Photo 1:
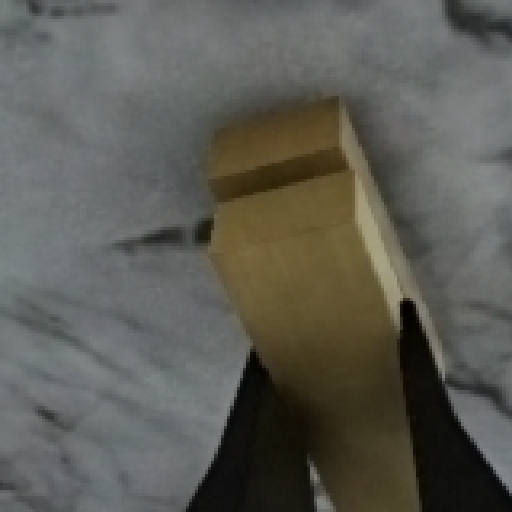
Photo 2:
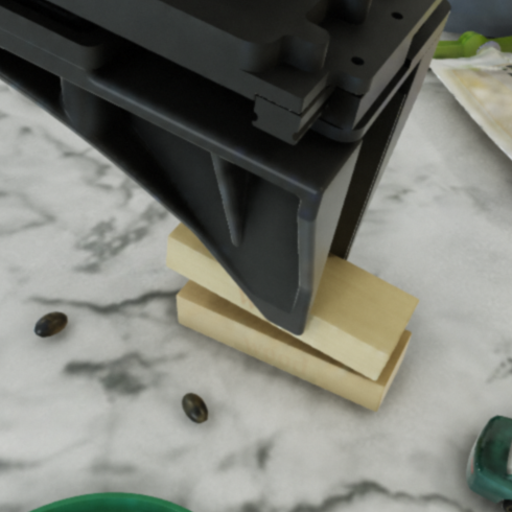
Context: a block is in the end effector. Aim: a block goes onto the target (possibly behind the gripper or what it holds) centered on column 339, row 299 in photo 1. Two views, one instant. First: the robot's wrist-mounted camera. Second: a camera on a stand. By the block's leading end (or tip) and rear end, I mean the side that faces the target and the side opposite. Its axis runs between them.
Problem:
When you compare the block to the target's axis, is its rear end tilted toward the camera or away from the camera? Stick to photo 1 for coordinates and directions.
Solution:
toward

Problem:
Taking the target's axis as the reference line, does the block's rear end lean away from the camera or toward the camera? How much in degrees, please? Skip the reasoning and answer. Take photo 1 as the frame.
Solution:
toward, 8°

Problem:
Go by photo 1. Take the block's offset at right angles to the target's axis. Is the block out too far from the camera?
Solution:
Yes

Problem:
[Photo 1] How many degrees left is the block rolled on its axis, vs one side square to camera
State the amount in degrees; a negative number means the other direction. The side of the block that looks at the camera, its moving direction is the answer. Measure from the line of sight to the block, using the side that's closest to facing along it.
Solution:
17

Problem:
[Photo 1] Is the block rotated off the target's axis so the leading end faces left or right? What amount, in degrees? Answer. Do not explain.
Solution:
right, 1°

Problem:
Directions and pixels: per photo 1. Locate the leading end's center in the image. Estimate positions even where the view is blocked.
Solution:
(349, 338)

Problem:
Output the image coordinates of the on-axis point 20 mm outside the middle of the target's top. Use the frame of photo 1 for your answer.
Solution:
(340, 384)

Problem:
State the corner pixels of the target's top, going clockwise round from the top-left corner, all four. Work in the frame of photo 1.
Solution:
(202, 180), (342, 143), (449, 394), (336, 415)

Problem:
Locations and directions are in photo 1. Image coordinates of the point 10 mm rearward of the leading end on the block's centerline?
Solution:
(350, 377)

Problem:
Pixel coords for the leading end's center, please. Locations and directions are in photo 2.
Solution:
(287, 296)

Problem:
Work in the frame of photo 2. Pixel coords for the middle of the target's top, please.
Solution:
(293, 313)

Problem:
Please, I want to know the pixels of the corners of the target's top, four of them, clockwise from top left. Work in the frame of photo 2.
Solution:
(214, 247), (413, 331), (384, 389), (173, 295)

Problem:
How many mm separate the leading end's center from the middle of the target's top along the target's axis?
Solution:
8 mm

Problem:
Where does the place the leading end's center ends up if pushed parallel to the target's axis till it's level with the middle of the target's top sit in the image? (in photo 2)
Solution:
(285, 313)

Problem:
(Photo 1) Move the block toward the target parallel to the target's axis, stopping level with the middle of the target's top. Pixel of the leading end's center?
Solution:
(348, 305)
